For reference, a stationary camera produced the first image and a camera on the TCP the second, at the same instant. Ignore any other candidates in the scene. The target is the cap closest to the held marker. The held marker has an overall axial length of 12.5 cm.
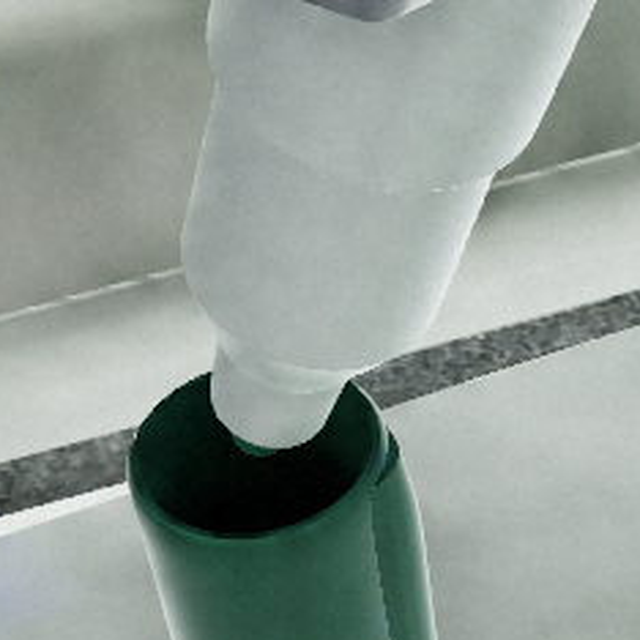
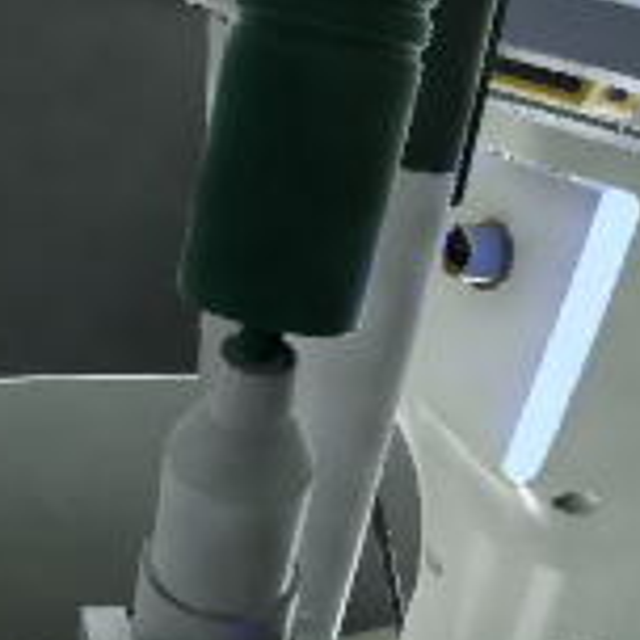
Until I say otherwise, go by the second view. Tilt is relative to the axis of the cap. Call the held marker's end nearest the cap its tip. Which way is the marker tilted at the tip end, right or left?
Left
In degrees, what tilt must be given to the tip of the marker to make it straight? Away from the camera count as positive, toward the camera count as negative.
+20°
